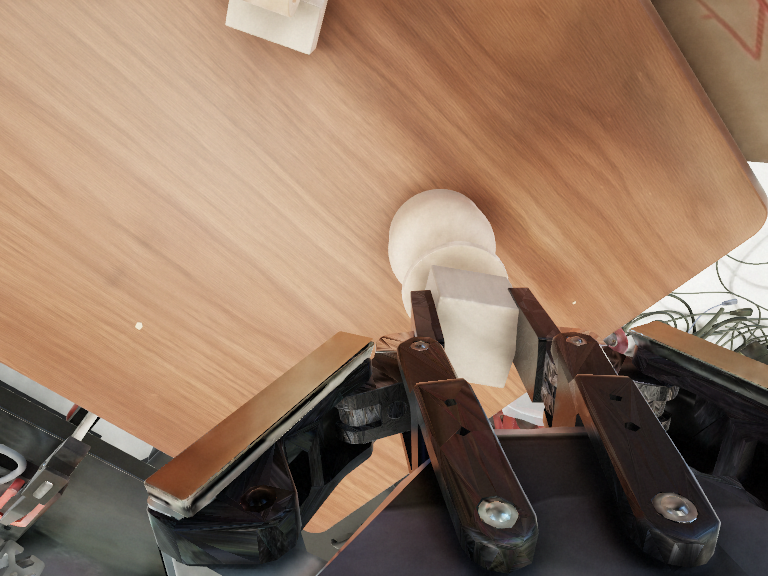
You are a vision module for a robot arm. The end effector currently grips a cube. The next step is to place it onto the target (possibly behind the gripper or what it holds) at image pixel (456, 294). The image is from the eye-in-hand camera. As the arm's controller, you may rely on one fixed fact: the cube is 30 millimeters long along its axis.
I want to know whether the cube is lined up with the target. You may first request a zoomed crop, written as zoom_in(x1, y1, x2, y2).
zoom_in(360, 220, 550, 410)
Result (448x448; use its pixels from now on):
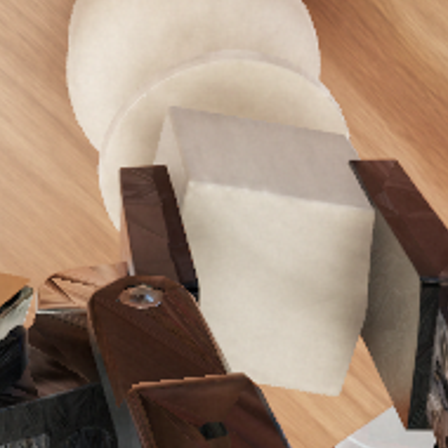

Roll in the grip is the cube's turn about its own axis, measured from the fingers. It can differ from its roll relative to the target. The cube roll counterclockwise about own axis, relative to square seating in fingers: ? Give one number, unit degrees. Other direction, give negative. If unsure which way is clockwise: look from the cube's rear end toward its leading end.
-13

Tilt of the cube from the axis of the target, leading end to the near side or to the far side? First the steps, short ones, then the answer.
If it were straight, the cube would be seen about 33° from end-on
It's seen about 25° from end-on
Its rear end leans 33 - 25 = 8° to the near side, so its leading end points to the far side
Answer: Far side

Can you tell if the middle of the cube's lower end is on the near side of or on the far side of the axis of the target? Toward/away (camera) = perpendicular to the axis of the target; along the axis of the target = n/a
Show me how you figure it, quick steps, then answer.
Leading end at (235,201), target at (226,175)
Gap along the axis ≈ 5.2 mm
Pushed straight on, it lands at (229,185)
Its miss has a component of 10.4 px to the far side
Scale that way ≈ 5.24 px/mm
Offset = 10.4 / 5.24 = 2.0 mm
Answer: Far side
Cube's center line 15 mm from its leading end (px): (249,243)
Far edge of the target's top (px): (258,272)
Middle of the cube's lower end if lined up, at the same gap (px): (232,191)
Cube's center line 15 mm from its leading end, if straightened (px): (252,255)
